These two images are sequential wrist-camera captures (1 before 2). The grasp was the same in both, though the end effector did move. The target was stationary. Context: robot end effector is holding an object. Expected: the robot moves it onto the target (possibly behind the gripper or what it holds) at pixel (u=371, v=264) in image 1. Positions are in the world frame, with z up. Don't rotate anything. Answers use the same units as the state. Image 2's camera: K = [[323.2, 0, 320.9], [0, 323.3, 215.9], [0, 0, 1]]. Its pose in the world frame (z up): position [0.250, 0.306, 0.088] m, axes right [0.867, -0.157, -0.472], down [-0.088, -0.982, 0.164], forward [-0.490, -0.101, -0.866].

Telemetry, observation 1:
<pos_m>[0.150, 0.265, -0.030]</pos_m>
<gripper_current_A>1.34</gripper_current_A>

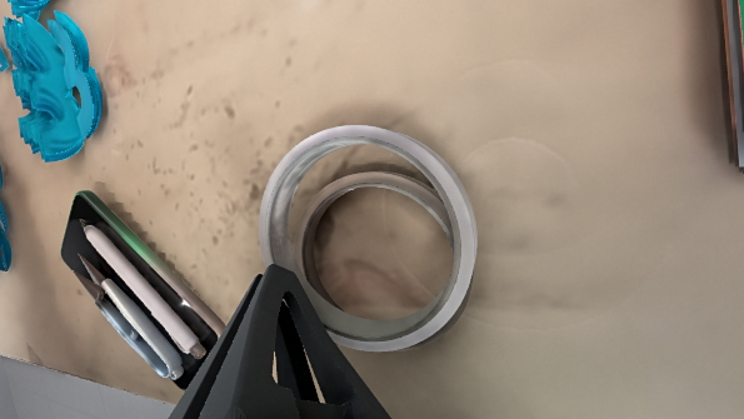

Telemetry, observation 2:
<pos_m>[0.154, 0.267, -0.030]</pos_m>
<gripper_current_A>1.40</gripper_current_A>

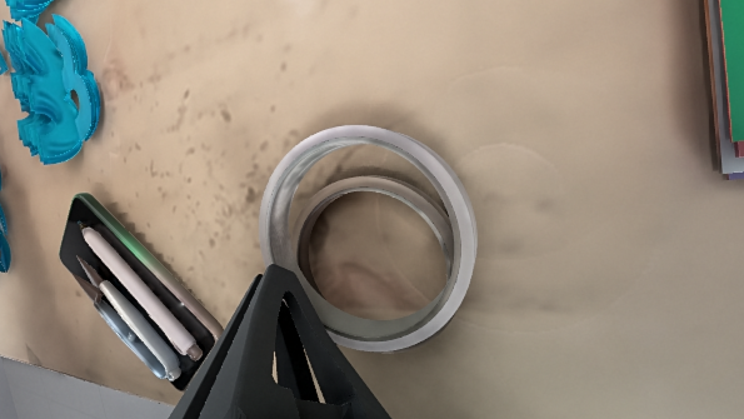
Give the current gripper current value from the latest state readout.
1.40 A
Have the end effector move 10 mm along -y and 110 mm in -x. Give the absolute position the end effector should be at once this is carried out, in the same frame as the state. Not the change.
[0.044, 0.257, -0.030]
